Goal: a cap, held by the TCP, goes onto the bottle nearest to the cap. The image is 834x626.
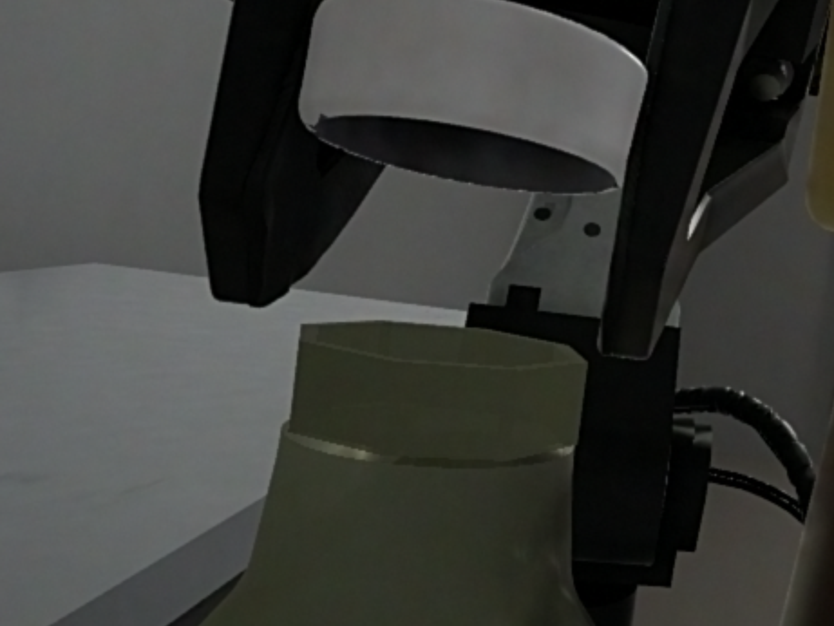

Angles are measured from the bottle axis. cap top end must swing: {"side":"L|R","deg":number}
{"side":"L","deg":3}
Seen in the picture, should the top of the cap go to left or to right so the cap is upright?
left
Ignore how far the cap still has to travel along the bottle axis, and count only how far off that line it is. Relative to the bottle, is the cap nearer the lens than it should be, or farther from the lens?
Farther
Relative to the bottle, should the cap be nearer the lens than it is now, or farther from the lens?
Nearer
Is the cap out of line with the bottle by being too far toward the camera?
No
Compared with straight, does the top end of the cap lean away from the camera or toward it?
away
